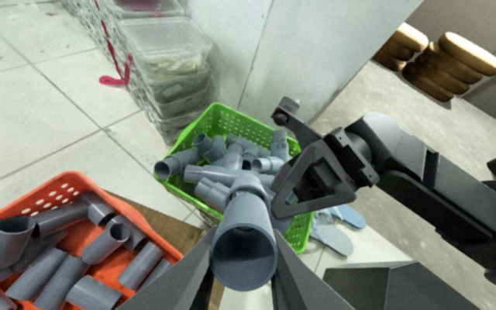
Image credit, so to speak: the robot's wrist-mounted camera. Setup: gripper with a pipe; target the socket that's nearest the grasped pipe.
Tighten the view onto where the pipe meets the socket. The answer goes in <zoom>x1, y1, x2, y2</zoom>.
<zoom>200, 170, 310, 280</zoom>
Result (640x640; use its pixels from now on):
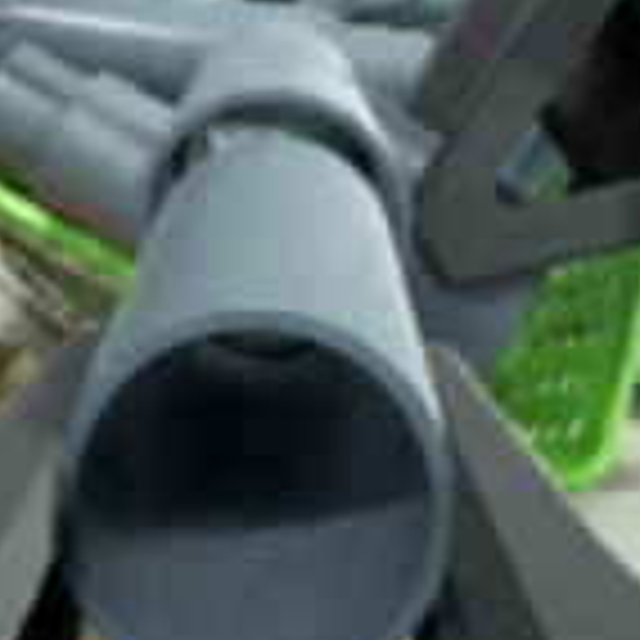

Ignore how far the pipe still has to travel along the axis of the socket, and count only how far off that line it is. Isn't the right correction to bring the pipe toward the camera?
Yes

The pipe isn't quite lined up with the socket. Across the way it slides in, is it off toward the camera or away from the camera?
away

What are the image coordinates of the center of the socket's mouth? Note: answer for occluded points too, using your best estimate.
(271, 227)

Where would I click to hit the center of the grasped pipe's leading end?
(271, 255)

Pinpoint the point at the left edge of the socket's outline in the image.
(148, 223)

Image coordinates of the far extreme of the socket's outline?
(267, 350)

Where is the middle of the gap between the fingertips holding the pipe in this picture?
(259, 386)

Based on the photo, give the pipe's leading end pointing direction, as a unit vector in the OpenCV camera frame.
[0.02, -0.01, 1.00]

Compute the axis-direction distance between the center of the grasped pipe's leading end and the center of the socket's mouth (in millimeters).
7.1

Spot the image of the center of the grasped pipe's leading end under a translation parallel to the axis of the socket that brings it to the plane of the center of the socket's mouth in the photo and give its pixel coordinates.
(271, 238)

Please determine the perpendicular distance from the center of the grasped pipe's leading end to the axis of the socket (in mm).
1.5
